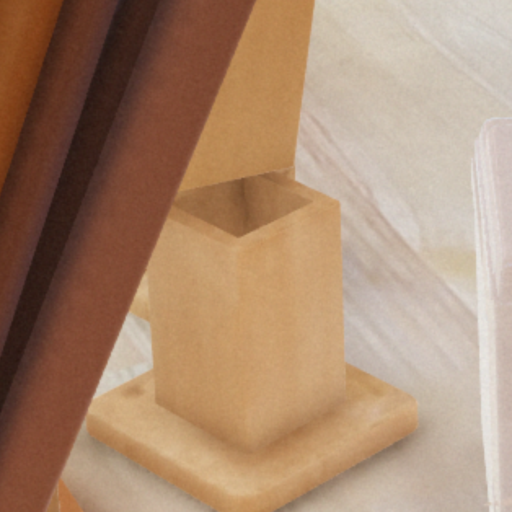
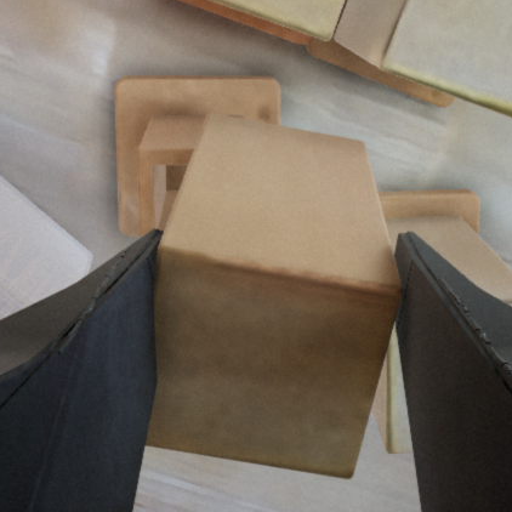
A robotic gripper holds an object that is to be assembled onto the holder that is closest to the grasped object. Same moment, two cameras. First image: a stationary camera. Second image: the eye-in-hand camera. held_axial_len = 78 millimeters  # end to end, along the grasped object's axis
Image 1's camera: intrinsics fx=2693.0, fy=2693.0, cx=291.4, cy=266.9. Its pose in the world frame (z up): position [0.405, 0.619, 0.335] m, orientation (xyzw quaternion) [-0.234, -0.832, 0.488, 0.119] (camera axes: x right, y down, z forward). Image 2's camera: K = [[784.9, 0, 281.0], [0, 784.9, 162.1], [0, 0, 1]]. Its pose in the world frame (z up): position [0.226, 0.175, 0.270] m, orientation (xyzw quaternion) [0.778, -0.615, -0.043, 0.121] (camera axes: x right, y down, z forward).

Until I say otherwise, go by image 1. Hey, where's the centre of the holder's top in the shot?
[241, 201]

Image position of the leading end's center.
[164, 142]

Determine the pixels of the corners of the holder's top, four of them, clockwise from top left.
[138, 203], [244, 154], [343, 200], [237, 252]

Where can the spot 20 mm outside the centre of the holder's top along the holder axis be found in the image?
[237, 119]

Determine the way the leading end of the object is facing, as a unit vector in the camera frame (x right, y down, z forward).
[-0.11, 0.87, 0.49]

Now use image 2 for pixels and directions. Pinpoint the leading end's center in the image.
[272, 200]

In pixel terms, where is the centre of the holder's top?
[195, 202]

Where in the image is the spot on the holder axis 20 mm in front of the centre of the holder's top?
[193, 225]

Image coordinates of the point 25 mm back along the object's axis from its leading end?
[270, 240]

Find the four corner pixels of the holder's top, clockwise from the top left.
[135, 148], [252, 148], [251, 254], [139, 256]

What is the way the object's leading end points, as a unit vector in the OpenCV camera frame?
[0.01, -0.35, 0.94]

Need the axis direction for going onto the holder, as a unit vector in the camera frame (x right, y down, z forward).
[-0.08, -0.24, 0.97]

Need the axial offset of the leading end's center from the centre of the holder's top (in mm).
8

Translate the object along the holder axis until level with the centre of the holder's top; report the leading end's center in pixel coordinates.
[270, 191]

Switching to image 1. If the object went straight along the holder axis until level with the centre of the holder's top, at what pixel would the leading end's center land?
[166, 175]

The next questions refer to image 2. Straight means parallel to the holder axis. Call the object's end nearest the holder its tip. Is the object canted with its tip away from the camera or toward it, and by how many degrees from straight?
Tip toward the camera, 6°

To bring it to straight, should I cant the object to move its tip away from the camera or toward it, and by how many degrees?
Tip away from the camera, 6°

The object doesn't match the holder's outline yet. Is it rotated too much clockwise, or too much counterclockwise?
It's rotated too much clockwise.

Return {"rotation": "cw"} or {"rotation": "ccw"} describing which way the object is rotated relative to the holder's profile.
{"rotation": "cw"}

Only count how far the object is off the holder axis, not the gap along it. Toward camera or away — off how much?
1 mm toward the camera.

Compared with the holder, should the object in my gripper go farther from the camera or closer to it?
It should go farther from the camera.
